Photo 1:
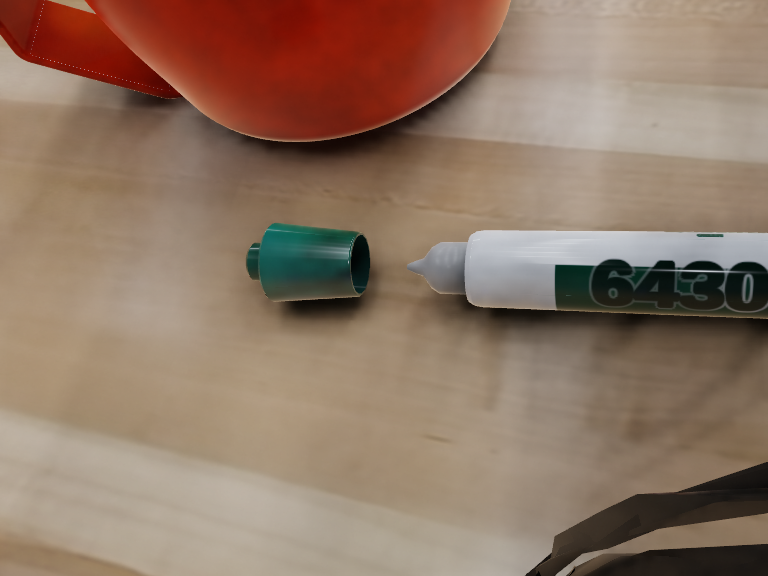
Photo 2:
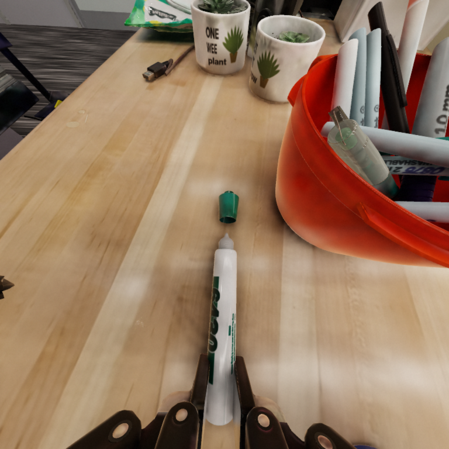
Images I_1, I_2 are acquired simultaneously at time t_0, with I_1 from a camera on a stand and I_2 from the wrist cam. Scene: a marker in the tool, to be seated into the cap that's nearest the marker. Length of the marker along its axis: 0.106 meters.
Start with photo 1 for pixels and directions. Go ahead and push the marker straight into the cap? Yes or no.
Yes. It's lined up and straight, so push it straight in.
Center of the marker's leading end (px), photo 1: [407, 266]
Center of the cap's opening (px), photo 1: [360, 264]
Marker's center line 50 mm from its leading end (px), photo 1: [631, 272]
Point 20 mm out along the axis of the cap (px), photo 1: [443, 266]
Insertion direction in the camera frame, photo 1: [-0.96, -0.03, 0.29]
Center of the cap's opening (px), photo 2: [227, 220]
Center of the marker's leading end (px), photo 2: [226, 232]
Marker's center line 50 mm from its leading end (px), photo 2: [223, 300]
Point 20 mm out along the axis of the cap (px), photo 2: [226, 242]
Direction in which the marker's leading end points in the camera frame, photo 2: [0.05, -0.93, 0.36]
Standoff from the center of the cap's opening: 12 mm
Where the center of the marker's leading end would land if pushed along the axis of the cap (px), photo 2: [227, 220]
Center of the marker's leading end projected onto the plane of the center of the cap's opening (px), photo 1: [360, 265]
